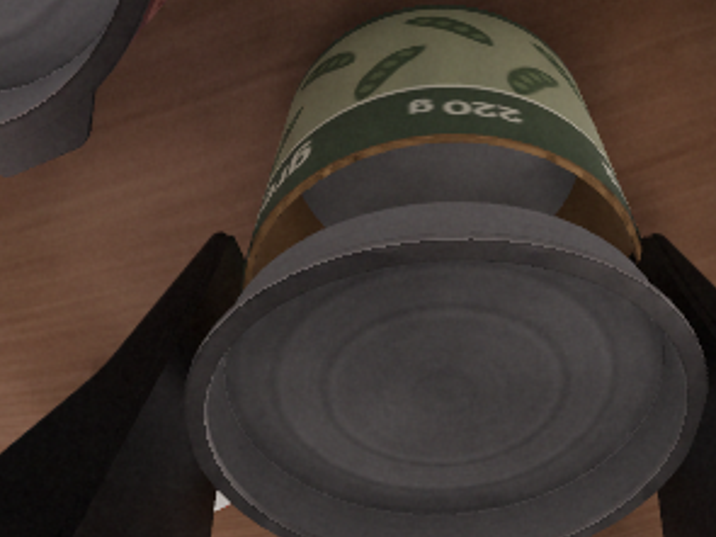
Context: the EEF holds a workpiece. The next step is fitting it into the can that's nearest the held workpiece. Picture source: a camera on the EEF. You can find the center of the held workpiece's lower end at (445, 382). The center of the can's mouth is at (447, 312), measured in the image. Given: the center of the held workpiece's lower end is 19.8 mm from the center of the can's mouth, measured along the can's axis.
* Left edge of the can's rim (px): (252, 320)
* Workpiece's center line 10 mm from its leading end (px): (449, 441)
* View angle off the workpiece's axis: 47°
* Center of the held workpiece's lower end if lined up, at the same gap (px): (454, 407)
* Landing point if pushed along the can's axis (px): (439, 287)
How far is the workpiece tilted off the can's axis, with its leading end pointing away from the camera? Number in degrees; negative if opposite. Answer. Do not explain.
0
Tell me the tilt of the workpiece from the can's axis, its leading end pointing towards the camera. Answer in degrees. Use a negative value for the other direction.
0
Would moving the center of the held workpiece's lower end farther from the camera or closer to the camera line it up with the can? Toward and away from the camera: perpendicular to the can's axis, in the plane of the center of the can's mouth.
Farther
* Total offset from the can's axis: 5 mm
